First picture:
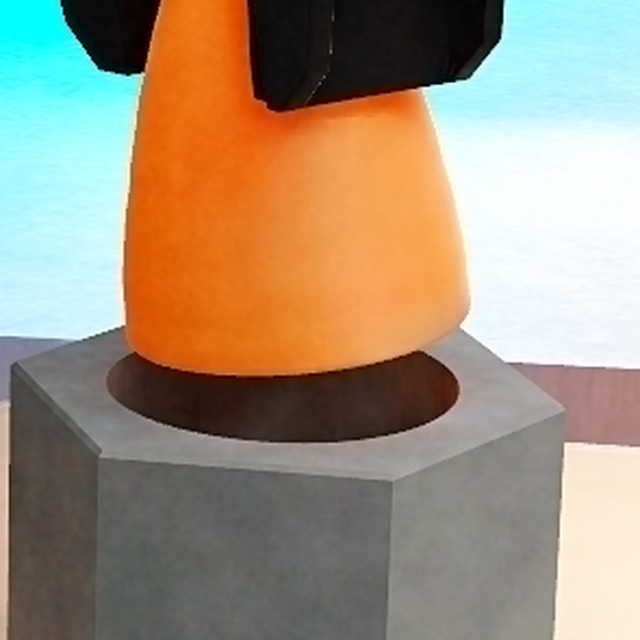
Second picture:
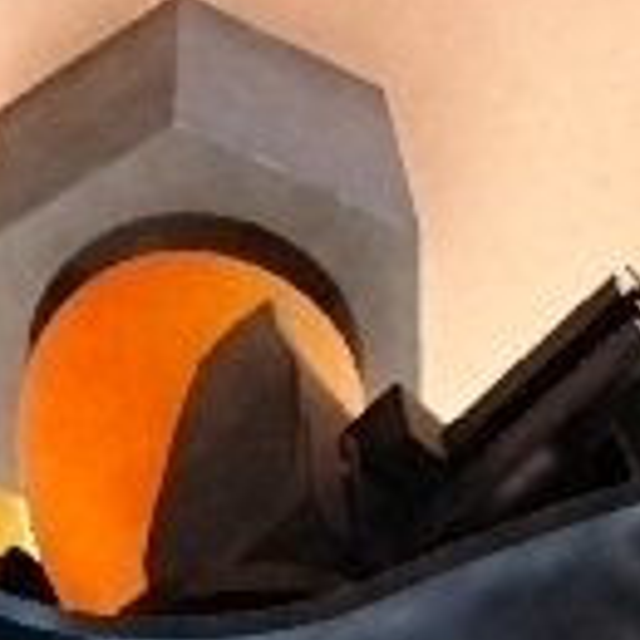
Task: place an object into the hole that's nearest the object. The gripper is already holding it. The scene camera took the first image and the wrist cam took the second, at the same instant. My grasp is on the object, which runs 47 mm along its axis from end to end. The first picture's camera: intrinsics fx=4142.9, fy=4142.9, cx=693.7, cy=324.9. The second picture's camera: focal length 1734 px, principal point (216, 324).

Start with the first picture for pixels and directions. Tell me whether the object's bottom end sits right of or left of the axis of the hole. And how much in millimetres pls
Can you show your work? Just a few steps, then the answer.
Leading end at (303, 324), hole at (287, 382)
Gap along the axis ≈ 6.6 mm
Pushed straight in, it lands at (301, 384)
Its miss has a component of 13.8 px right
Scale that way ≈ 9.6 px/mm
Offset = 13.8 / 9.6 = 1.4 mm
Answer: 1.4 mm right
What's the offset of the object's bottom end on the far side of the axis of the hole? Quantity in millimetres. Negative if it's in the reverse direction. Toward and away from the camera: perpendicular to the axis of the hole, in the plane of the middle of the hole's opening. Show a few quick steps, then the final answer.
The first picture: leading end at (303, 324), hole at (287, 382)
The second picture: leading end at (192, 405), hole at (194, 364)
Let g be the gap along the axis, d the offset away from the first picture's camera, and s the offset to the right in the first picture
s ≈ 1.4 mm
In the first picture it looks 6.1 mm out along the axis: 0.95 g + 0.32 d = 6.1
In the second picture it looks -0.1 mm across the axis (right is positive): 0.97 d + 0.23 s = -0.1
Solving: g = 6.6 mm, d = -0.4 mm
Answer: -0.4
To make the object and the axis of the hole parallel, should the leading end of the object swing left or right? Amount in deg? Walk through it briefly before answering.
Leading end at (303, 324)
20 mm back along its center line: (284, 139)
If it were straight, that would be at (309, 139)
The difference has a component of 24.2 px left
At about 9.79 px/mm, that's 24.2 / 9.79 = 2.5 mm
Its rear end leans asin(2.5 / 20) = 7° that way, so its leading end points right
Answer: 7° left
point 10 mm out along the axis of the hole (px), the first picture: (290, 291)
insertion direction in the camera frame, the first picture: [-0.06, 0.95, 0.30]
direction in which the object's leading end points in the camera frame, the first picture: [0.06, 0.95, 0.30]
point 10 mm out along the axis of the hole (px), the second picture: (193, 410)
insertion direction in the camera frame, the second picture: [-0.01, -0.47, 0.88]
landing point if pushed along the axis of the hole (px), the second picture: (193, 375)
